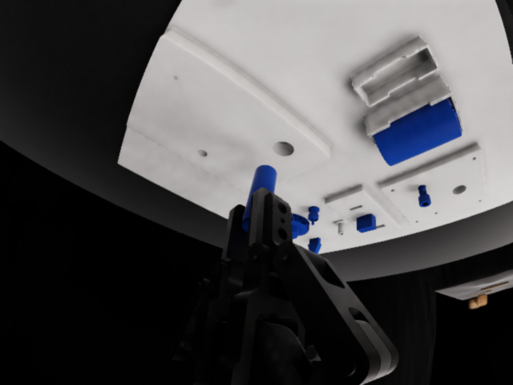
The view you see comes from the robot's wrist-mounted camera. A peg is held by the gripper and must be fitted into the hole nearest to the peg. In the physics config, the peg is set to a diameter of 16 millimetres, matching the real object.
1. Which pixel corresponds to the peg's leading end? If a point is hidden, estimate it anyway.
(266, 173)
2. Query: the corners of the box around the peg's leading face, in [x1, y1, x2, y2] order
[255, 164, 277, 181]
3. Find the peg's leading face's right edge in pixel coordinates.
(277, 175)
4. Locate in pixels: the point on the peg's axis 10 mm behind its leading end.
(264, 182)
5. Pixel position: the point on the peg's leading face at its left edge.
(255, 171)
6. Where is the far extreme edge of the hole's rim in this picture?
(281, 156)
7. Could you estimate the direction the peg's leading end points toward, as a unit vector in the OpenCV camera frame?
[0.16, -0.69, 0.70]
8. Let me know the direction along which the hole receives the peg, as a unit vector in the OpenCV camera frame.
[0.18, -0.85, 0.50]
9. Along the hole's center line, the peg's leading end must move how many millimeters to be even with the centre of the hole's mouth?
24.8 mm
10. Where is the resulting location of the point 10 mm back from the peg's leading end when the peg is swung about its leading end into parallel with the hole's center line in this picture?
(263, 184)
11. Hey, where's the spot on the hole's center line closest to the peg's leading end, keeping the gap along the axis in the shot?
(279, 174)
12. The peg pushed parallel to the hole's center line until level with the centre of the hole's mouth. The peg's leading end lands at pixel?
(270, 148)
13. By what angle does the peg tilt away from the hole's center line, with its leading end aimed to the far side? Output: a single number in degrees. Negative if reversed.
14.6
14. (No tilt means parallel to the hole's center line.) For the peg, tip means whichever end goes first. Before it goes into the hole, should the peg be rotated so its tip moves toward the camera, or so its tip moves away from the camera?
It should be rotated so its tip moves toward the camera.
